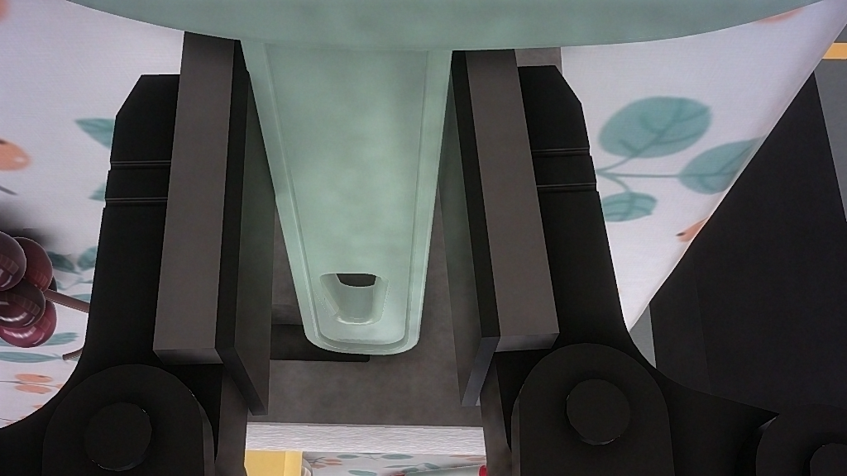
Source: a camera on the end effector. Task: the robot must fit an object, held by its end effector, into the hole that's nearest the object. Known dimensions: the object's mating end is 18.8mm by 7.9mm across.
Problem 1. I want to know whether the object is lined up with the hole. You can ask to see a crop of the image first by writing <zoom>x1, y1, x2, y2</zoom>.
<zoom>120, 86, 510, 476</zoom>
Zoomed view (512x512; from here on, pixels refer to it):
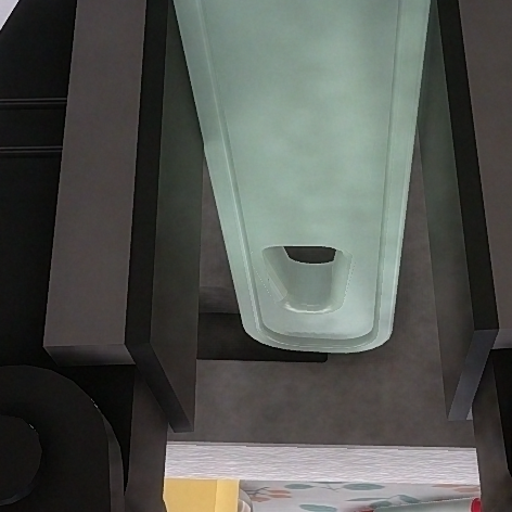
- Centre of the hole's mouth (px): x=249, y=323
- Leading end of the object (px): x=319, y=325
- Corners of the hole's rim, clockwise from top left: x=172, y=285, x=330, y=290, x=327, y=363, x=165, y=358
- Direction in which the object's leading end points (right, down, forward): [-0.07, 0.50, 0.86]
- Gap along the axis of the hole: 0 mm
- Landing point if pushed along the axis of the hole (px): x=319, y=326
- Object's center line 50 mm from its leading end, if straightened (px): x=322, y=165
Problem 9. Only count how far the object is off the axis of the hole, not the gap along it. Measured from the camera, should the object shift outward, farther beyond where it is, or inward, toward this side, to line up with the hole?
Outward
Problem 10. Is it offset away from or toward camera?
Toward
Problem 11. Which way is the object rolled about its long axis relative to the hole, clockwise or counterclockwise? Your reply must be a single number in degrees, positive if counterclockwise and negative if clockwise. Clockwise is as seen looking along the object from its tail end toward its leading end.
-1
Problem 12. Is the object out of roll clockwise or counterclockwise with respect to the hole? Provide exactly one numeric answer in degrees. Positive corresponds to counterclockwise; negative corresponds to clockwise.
-1
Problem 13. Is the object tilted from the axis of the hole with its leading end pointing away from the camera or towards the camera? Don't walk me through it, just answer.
Towards
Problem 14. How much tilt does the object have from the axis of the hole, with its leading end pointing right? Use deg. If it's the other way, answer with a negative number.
-1
